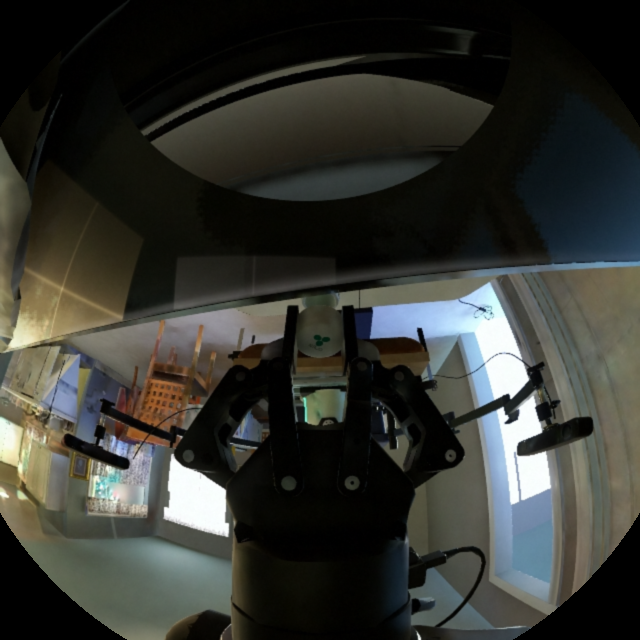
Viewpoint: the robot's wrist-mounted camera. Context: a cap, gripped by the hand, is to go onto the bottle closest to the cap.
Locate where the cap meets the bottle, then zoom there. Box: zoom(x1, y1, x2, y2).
zoom(250, 270, 360, 380)
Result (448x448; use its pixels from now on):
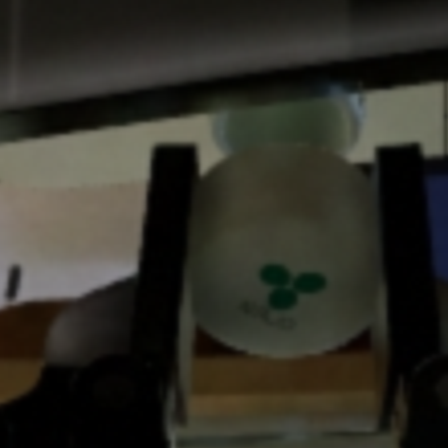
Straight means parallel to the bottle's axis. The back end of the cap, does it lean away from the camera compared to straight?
No
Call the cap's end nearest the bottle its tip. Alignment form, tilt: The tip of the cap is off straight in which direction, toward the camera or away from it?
The tip is off straight by 13° away from the camera.
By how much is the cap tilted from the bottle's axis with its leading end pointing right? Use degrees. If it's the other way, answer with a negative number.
0
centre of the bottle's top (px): [286, 131]
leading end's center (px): [284, 213]
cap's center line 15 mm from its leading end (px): [284, 283]
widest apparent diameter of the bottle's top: 150 px
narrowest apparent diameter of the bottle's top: 93 px
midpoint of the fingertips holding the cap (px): [284, 183]
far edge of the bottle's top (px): [286, 176]
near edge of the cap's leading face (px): [283, 137]
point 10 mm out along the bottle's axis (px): [286, 180]
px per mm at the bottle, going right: 6.1
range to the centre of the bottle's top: 17.3 cm
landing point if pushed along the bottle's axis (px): [283, 130]
